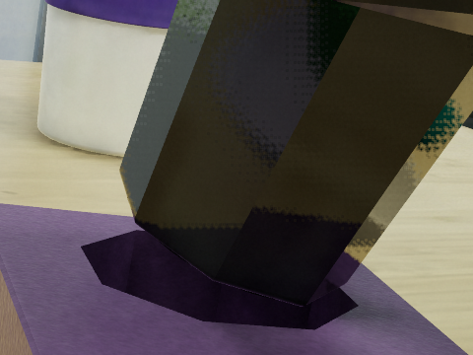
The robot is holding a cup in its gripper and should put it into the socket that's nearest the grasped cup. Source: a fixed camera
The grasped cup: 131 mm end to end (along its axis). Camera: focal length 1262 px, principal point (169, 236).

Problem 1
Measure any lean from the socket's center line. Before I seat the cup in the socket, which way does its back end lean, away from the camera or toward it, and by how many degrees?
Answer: Toward the camera, by 9 degrees.
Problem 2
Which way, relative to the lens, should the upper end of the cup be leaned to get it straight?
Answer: Away from the lens
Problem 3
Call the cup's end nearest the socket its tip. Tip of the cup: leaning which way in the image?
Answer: Left
